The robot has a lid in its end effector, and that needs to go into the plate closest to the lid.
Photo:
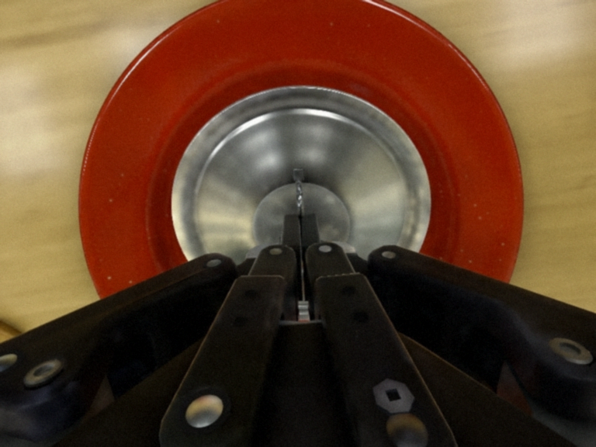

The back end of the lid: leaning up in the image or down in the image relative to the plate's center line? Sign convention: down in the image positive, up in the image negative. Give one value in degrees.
16.3
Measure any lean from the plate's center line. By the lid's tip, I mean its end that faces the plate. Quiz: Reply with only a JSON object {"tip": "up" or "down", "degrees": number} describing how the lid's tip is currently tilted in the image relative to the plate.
{"tip": "up", "degrees": 16.3}
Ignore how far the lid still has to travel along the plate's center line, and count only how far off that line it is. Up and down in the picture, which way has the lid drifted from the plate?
Up
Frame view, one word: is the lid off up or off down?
up
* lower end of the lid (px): (300, 219)
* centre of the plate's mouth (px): (300, 234)
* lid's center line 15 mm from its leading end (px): (301, 234)
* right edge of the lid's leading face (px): (410, 219)
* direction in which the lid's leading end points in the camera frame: [-0.01, -0.46, 0.89]
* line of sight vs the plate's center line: 13.0°
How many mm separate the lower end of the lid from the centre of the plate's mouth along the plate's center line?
Can't tell exactly when looking along the axis: about 16 to 35 mm. A look from the side would help.
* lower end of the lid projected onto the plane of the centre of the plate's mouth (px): (300, 211)
